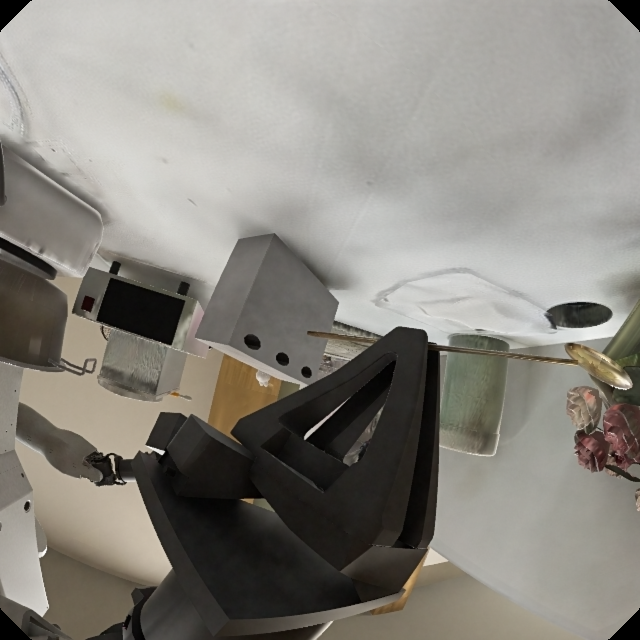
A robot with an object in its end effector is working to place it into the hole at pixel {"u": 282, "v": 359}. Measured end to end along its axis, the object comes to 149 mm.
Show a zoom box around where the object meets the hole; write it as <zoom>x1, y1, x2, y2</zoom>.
<zoom>260, 250, 400, 390</zoom>
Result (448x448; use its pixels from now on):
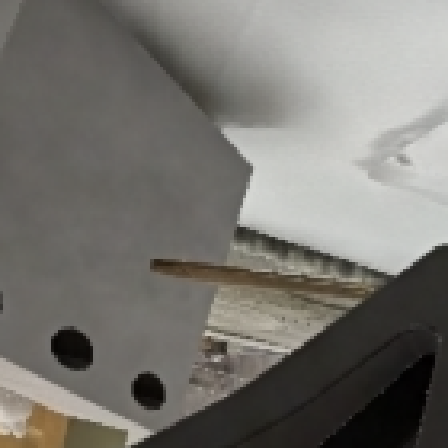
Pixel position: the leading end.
(154, 266)
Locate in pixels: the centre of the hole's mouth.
(73, 349)
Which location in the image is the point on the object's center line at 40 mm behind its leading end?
(346, 289)
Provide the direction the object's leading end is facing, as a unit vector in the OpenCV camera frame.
[-0.70, -0.05, 0.71]
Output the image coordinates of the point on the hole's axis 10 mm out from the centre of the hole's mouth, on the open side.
(116, 357)
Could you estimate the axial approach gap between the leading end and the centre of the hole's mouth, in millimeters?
17.2 mm
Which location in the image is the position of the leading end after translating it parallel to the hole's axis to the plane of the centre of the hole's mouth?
(77, 257)
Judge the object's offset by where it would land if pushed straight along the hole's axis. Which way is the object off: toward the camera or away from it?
Toward the camera, 2.9 mm.
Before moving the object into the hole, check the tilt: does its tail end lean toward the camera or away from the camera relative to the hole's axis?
toward
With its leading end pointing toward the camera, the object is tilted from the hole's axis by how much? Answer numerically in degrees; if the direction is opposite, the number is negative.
-12
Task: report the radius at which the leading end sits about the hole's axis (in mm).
16.8 mm
